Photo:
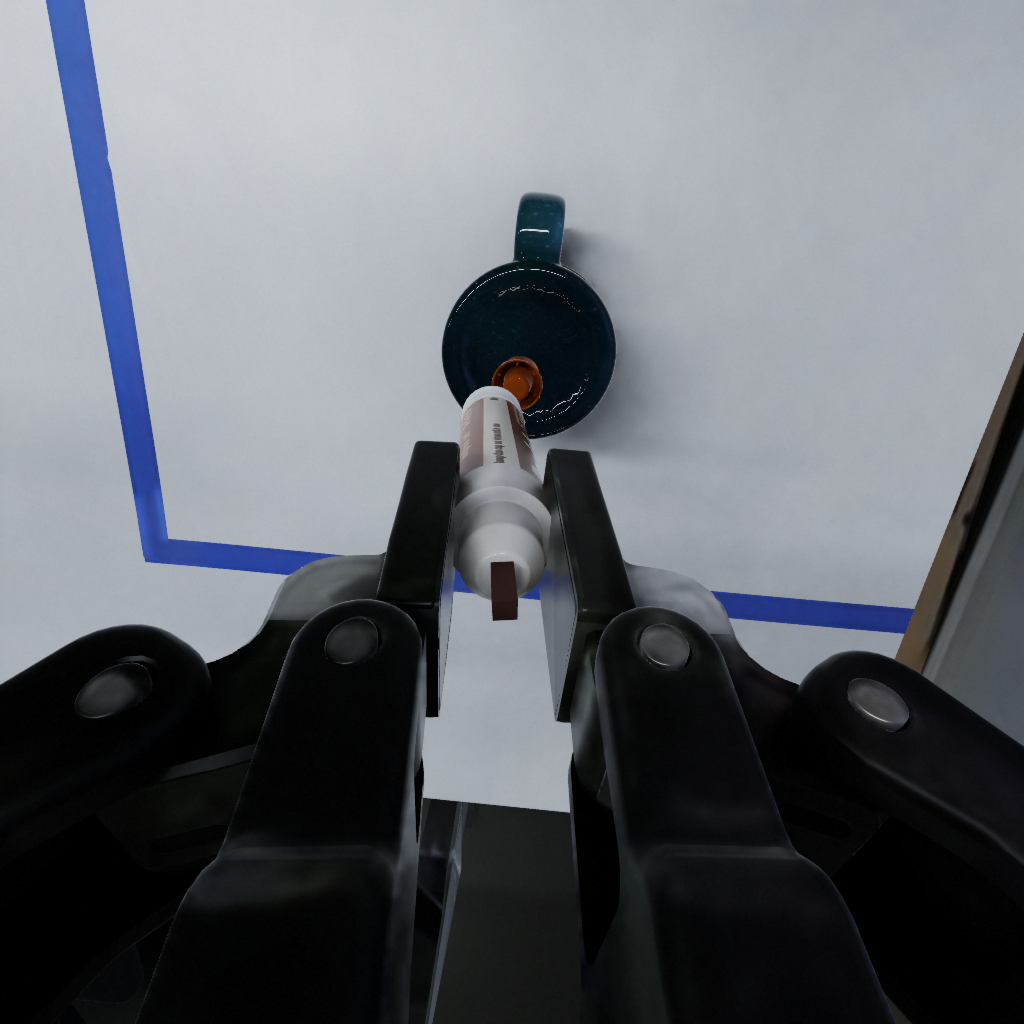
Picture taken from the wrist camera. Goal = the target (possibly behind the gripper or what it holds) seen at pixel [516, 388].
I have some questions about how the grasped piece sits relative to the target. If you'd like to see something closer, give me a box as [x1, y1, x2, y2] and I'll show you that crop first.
[440, 340, 570, 470]
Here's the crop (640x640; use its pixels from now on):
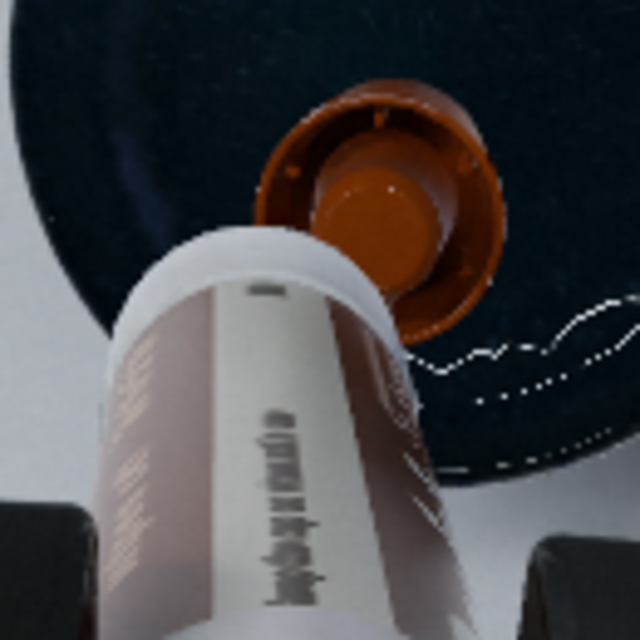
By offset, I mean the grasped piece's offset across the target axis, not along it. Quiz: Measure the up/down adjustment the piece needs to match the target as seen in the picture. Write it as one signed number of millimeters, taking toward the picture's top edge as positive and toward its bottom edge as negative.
+4 mm
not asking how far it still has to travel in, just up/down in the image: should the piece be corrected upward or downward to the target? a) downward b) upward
b
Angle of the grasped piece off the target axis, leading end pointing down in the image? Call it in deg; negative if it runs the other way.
1
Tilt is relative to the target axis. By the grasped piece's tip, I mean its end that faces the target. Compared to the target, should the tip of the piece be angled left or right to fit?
Right.
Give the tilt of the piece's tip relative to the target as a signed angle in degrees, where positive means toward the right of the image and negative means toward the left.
-6°
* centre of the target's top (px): [375, 237]
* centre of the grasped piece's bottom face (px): [255, 372]
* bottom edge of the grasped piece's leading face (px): [257, 515]
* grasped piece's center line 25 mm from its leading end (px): [262, 467]
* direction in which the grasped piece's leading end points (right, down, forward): [-0.05, -0.36, 0.93]
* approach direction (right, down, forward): [0.05, -0.37, 0.93]
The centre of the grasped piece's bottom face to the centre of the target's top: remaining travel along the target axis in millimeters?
Can't tell exactly when looking along the axis: about 21 to 41 mm. A look from the side would settle it.
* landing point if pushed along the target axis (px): [287, 289]
